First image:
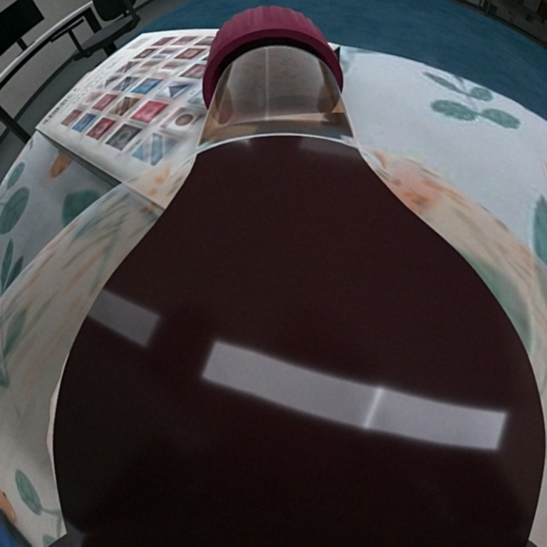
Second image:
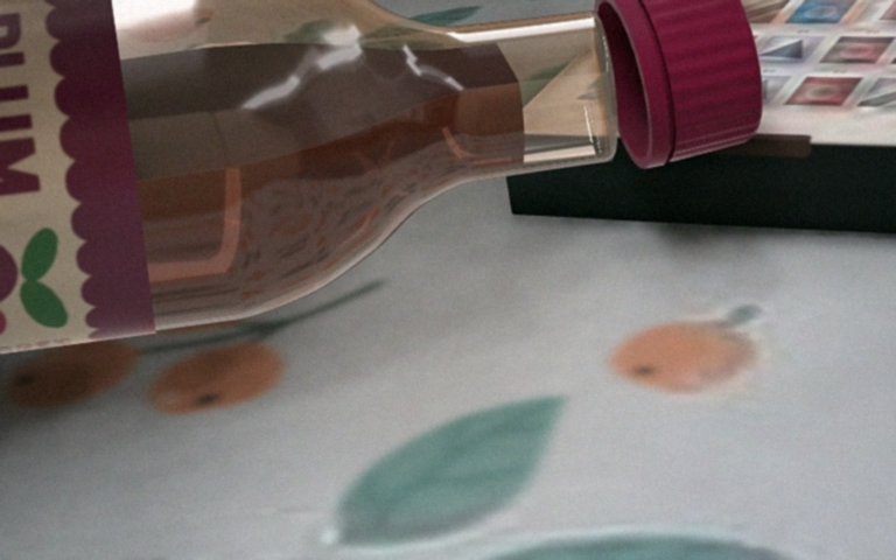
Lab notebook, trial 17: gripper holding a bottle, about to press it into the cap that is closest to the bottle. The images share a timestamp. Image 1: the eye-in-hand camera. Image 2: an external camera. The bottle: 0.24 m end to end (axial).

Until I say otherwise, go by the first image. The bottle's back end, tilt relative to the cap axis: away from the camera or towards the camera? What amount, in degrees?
towards, 5.8°
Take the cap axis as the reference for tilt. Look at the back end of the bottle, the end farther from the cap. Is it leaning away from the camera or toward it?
Toward it
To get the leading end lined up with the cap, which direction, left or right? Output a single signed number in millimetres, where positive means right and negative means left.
-0.3
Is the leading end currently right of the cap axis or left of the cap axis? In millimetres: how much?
right, 0.3 mm
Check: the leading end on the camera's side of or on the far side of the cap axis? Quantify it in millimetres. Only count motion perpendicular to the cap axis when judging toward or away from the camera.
0.0 mm
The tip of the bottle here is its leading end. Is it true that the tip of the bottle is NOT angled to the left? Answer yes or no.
yes
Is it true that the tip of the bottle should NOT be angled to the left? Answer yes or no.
no
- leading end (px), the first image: (277, 100)
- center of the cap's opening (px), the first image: (273, 90)
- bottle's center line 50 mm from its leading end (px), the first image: (287, 371)
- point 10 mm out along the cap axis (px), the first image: (278, 117)
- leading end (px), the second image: (601, 86)
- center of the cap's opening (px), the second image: (623, 80)
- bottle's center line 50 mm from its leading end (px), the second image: (304, 123)
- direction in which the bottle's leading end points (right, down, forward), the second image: [0.98, -0.13, 0.12]
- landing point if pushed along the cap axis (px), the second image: (624, 80)
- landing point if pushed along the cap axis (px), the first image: (275, 90)
